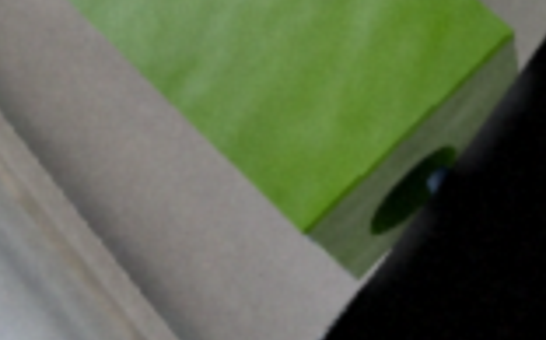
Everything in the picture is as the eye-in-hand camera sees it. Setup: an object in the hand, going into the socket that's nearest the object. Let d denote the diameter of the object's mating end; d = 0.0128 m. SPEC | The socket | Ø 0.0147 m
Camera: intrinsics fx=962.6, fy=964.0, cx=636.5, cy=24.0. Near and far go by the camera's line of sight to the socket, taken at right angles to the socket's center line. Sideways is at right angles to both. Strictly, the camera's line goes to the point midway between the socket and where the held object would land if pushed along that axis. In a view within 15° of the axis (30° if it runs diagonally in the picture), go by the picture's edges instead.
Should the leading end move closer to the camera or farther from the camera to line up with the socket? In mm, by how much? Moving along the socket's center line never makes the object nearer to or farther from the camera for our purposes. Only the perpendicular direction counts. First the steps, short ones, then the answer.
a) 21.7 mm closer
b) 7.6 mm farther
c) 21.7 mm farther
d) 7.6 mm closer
Leading end at (436, 174), socket at (414, 190)
Gap along the axis ≈ 3.0 mm
Pushed straight in, it lands at (419, 158)
Its miss has a component of 18.4 px closer to the camera
Scale that way ≈ 2.41 px/mm
Offset = 18.4 / 2.41 = 7.6 mm
So: b
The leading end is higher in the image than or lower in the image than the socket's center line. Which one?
Higher
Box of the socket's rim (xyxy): [369, 145, 457, 235]
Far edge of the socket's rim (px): (426, 200)
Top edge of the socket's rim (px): (455, 147)
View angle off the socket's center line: 73°
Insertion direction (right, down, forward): [-0.75, -0.62, 0.23]
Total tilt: 1°
